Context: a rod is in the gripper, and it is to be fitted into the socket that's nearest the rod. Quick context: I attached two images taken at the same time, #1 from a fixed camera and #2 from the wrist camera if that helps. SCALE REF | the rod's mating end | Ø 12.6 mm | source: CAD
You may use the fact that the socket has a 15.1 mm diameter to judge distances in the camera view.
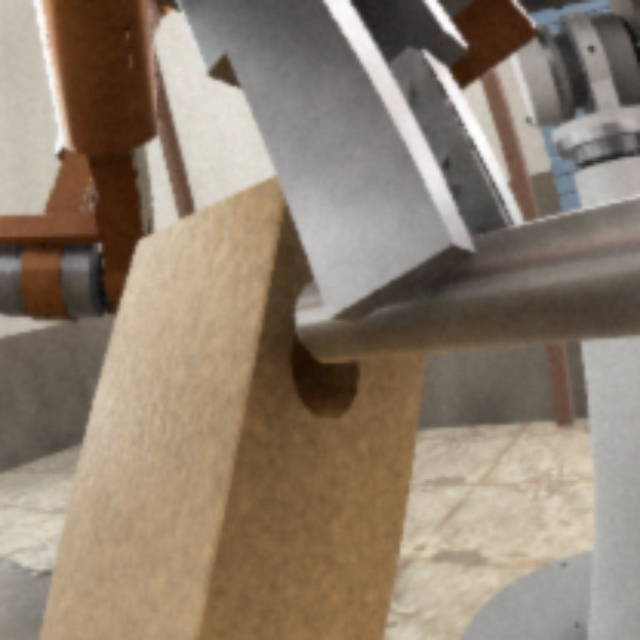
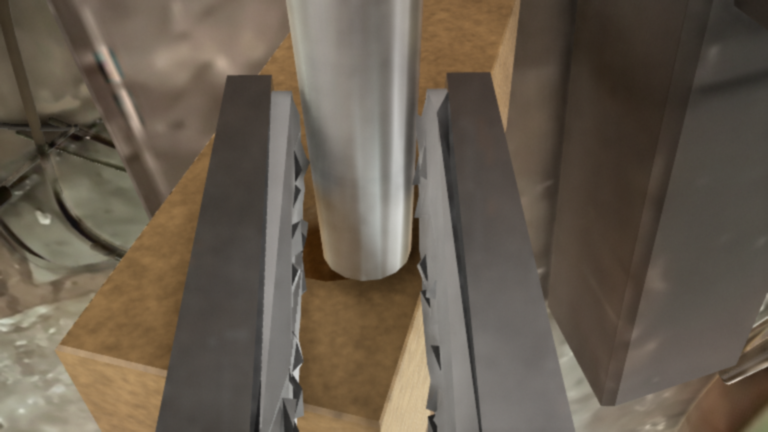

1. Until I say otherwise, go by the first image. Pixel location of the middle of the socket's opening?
[327, 366]

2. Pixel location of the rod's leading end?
[316, 323]

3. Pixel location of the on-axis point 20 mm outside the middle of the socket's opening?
[454, 351]

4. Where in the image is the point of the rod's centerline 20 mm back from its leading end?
[447, 298]

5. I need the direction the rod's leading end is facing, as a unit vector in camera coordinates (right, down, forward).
[-0.64, 0.06, 0.77]

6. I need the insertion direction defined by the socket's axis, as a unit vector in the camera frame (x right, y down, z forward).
[-0.65, 0.06, 0.76]

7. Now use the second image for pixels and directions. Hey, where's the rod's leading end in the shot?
[367, 255]

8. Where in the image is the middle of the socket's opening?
[333, 238]

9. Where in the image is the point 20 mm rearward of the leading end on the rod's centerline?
[361, 129]

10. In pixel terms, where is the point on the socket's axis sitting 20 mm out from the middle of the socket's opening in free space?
[320, 118]

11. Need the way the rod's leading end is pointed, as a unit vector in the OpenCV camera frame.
[0.02, 0.73, 0.69]

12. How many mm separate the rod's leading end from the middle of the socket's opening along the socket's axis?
2.1 mm

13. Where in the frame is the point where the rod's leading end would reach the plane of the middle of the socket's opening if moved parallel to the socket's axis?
[368, 266]

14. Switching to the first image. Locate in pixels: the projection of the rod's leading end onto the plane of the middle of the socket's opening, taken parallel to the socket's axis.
[304, 325]

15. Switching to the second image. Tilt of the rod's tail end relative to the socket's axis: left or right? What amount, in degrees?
0.6 degrees right

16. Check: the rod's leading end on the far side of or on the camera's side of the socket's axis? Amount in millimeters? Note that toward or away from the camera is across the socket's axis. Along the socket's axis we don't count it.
5.7 mm to the camera's side

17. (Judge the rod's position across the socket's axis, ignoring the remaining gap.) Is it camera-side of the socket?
Yes.

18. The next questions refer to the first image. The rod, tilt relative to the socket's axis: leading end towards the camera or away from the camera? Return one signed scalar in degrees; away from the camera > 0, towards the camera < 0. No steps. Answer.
0.6

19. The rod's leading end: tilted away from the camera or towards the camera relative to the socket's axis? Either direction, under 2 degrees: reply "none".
none
